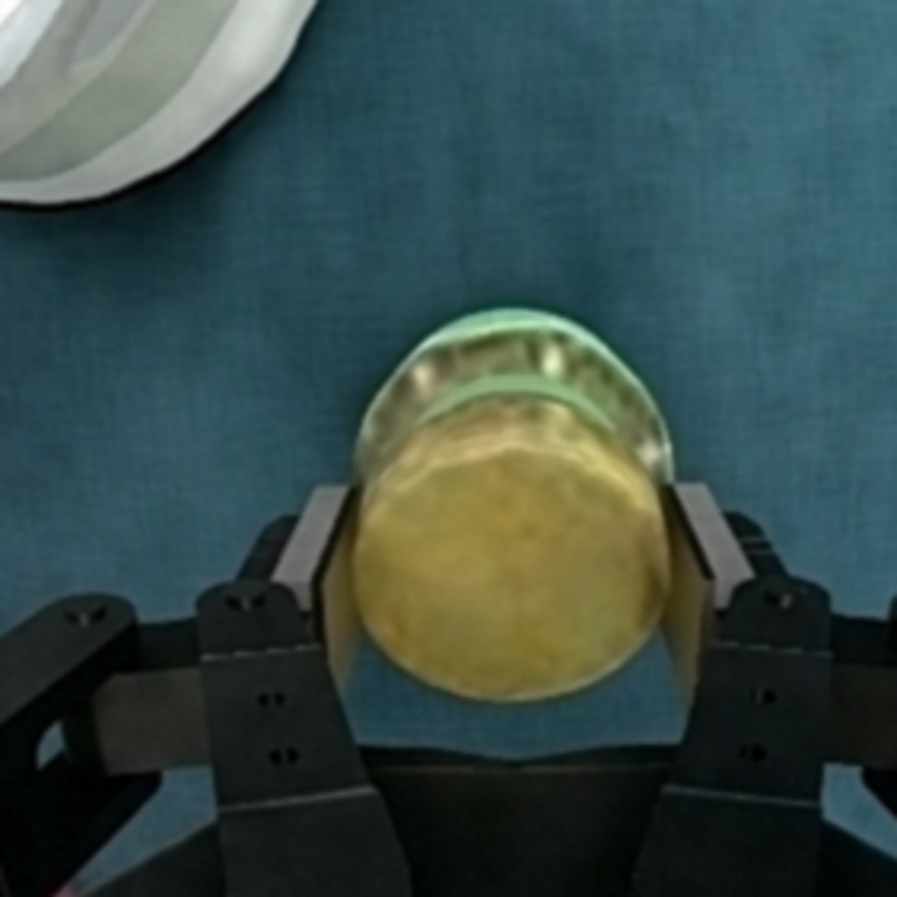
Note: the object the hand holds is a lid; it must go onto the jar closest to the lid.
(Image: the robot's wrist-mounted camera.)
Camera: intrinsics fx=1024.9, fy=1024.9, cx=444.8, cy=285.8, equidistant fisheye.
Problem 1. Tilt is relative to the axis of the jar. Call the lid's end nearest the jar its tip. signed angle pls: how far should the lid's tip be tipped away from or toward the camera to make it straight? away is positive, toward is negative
+15°

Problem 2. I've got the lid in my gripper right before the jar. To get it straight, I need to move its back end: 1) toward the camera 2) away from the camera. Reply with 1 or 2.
1

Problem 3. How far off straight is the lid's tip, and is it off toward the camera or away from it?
15°, toward the camera
